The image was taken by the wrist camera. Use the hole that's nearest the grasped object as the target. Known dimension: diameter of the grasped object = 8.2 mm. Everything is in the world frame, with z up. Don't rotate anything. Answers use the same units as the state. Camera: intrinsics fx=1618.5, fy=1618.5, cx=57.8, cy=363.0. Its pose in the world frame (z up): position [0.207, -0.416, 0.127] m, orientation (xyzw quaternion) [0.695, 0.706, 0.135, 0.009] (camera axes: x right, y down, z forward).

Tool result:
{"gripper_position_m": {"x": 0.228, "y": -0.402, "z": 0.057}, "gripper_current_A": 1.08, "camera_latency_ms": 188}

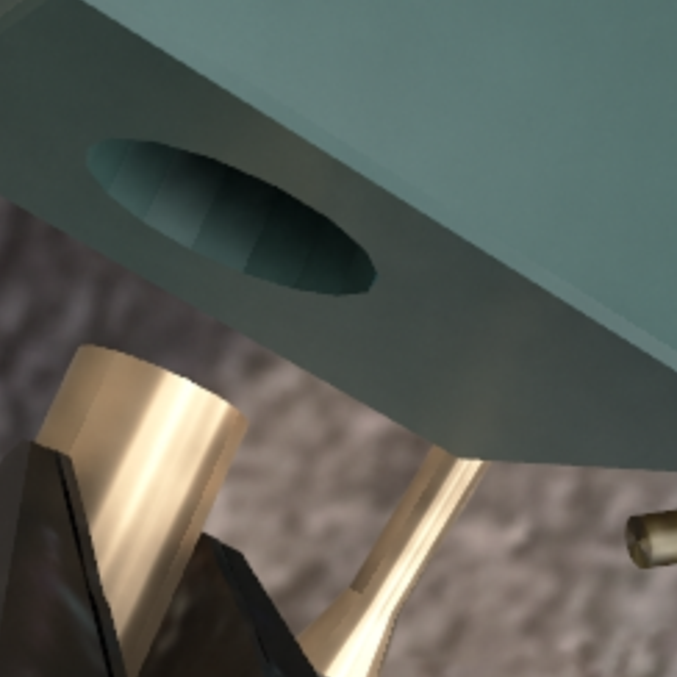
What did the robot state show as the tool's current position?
{"x": 0.228, "y": -0.402, "z": 0.057}
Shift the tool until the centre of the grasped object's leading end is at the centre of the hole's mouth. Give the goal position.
{"x": 0.221, "y": -0.399, "z": 0.057}
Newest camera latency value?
188 ms
